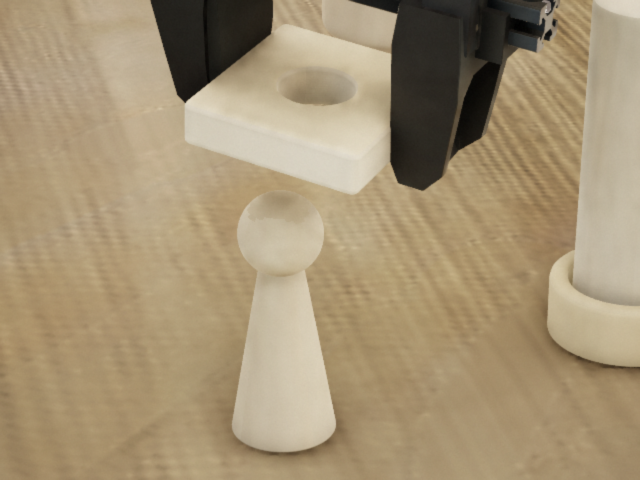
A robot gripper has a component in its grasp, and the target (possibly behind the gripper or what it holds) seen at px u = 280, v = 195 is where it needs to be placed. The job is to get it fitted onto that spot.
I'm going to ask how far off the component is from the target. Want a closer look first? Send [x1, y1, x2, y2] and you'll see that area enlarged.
[140, 0, 500, 360]
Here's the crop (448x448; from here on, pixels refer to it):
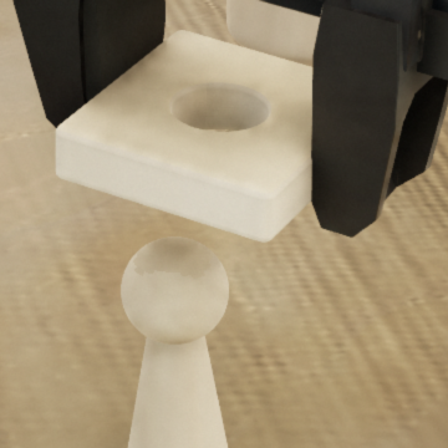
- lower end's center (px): (220,156)
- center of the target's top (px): (174,242)
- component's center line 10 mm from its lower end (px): (222,107)
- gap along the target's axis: 0.019 m
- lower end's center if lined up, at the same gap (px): (172,148)
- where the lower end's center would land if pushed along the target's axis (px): (221,251)
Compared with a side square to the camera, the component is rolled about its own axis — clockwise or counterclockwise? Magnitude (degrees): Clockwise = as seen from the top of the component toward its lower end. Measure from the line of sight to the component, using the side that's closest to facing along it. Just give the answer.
clockwise, 27°
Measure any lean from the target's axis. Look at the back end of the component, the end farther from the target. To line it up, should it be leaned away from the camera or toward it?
Away
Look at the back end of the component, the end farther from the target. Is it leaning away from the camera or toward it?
Toward it
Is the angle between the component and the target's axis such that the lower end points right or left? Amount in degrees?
left, 2°
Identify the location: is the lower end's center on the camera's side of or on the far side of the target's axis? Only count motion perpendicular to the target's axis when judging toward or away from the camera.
camera's side
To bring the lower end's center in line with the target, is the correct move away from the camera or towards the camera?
away
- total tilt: 7°
